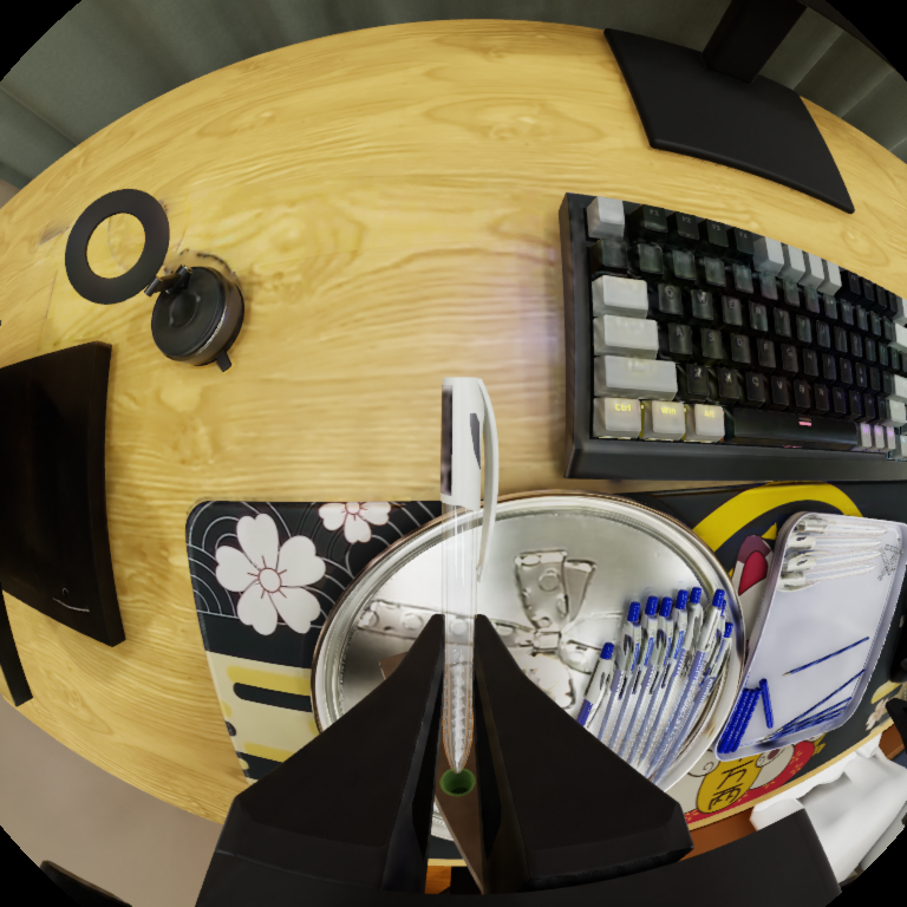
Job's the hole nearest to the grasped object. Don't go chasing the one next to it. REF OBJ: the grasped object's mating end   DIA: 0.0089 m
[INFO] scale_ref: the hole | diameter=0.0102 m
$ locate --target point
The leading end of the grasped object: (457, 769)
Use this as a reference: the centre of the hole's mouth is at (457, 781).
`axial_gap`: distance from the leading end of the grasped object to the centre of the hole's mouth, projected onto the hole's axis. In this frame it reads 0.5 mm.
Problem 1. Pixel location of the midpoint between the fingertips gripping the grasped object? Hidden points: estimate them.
(459, 630)
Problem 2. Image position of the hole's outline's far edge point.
(455, 769)
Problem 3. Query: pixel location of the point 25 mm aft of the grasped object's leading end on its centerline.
(457, 727)
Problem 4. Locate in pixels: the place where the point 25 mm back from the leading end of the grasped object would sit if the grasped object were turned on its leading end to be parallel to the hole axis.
(450, 736)
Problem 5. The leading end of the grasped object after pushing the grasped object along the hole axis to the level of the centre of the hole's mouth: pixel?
(457, 770)
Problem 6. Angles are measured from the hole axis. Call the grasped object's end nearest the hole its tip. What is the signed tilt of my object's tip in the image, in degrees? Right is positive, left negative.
-6°
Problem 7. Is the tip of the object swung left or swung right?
It's swung left.
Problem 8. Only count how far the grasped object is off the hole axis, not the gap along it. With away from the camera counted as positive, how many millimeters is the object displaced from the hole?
4.7 mm
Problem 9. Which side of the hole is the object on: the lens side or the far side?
the far side
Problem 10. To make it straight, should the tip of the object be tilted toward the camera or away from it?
The tip should be tilted 8° away from the camera.
